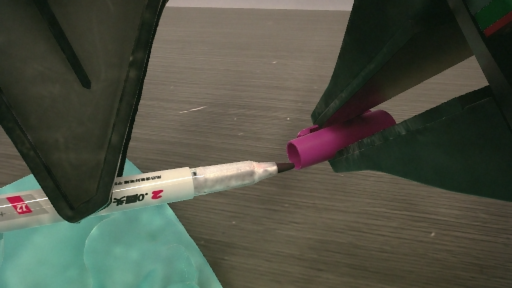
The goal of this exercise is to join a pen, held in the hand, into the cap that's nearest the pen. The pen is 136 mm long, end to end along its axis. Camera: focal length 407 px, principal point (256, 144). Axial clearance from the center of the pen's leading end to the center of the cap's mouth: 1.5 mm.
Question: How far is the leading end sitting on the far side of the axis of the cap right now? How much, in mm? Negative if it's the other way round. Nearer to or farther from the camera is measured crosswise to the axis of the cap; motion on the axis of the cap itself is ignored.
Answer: -1
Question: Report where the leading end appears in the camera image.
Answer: (294, 165)
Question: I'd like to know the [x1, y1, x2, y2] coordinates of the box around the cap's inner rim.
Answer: [287, 143, 300, 168]
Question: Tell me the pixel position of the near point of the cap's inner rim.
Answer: (298, 153)
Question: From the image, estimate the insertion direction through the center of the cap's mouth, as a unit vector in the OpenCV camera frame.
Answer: [0.89, -0.29, 0.34]
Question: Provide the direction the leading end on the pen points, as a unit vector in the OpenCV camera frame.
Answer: [0.93, -0.13, 0.34]
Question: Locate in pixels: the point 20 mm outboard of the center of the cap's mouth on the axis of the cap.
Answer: (241, 173)
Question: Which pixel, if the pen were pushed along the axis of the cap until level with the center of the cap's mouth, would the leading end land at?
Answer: (298, 164)
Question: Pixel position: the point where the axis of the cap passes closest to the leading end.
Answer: (290, 157)
